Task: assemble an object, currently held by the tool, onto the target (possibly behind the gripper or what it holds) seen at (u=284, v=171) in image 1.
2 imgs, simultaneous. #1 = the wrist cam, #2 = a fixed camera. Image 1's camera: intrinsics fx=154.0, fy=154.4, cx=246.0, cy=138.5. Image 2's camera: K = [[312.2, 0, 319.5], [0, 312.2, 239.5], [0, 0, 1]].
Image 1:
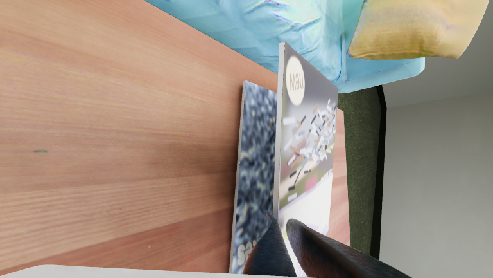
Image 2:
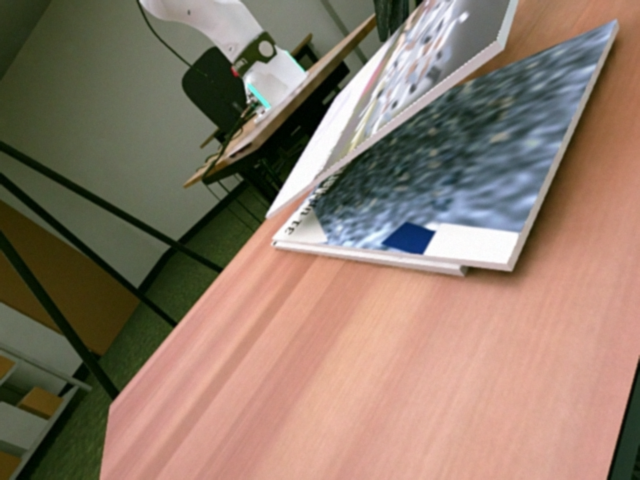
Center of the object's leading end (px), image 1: (312, 175)
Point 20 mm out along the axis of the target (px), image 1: (295, 173)
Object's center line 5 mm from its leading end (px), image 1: (315, 176)
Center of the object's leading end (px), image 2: (374, 90)
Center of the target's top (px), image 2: (398, 157)
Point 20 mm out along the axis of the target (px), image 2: (386, 140)
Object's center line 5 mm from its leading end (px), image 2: (370, 86)
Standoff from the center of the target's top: 57.3 mm
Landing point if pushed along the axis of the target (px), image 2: (410, 142)
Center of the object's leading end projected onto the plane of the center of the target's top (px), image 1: (277, 171)

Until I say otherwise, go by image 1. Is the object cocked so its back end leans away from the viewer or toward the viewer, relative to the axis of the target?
Away

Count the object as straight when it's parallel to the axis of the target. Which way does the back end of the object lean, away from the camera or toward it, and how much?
Away from the camera, 9 degrees.

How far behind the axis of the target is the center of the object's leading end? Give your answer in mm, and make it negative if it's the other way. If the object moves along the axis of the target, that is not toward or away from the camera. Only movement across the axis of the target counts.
-20.0

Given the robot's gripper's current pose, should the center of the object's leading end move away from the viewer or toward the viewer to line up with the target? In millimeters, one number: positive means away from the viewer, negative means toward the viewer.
20.0

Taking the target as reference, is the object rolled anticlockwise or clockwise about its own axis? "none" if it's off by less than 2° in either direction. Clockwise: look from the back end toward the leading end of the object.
Anticlockwise

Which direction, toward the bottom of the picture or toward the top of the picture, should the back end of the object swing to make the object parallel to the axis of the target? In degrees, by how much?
7° up

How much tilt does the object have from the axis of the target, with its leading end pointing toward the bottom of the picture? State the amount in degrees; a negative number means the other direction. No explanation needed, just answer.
-7

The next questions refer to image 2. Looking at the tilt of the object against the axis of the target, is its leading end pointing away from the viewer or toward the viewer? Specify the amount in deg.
0°
